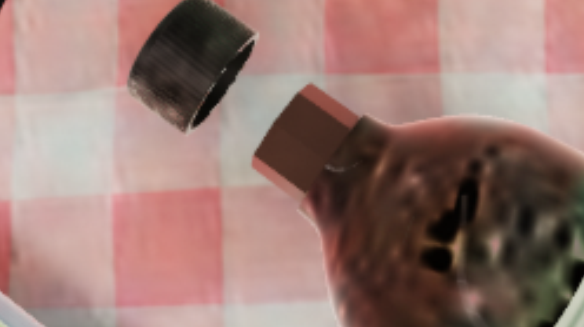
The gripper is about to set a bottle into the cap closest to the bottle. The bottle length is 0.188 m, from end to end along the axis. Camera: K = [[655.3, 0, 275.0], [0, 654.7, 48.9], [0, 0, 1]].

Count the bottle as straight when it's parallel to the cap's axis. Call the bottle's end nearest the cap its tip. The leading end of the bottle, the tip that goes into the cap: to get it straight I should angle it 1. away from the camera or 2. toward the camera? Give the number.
2
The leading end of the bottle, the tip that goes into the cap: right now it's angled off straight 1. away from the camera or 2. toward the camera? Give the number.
1
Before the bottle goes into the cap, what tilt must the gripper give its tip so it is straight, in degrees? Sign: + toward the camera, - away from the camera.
+7°
